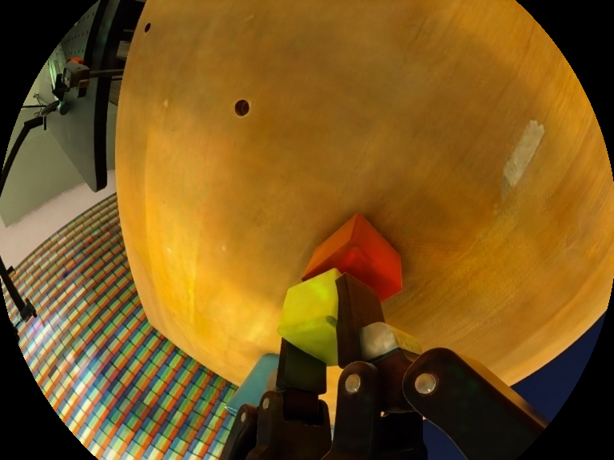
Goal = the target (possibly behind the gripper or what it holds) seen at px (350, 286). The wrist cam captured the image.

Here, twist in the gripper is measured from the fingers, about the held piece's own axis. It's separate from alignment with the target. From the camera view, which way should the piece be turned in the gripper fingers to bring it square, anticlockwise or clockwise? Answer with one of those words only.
anticlockwise
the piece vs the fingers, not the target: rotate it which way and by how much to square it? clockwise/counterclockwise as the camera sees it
counterclockwise, 8°
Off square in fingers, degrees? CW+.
+8°
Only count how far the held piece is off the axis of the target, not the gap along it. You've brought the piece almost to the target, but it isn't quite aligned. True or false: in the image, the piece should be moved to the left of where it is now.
False
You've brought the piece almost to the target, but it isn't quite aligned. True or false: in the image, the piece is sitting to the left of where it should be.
True
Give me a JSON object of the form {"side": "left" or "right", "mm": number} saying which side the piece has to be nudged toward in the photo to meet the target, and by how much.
{"side": "right", "mm": 7}
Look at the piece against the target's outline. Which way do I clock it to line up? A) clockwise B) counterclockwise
B
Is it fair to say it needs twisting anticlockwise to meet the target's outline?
Yes
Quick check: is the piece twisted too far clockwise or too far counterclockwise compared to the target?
clockwise
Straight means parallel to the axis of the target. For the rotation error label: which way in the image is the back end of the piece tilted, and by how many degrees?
Right, 4°
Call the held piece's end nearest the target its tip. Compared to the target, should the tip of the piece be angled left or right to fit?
Right.
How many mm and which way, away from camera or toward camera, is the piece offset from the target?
7 mm away from the camera.
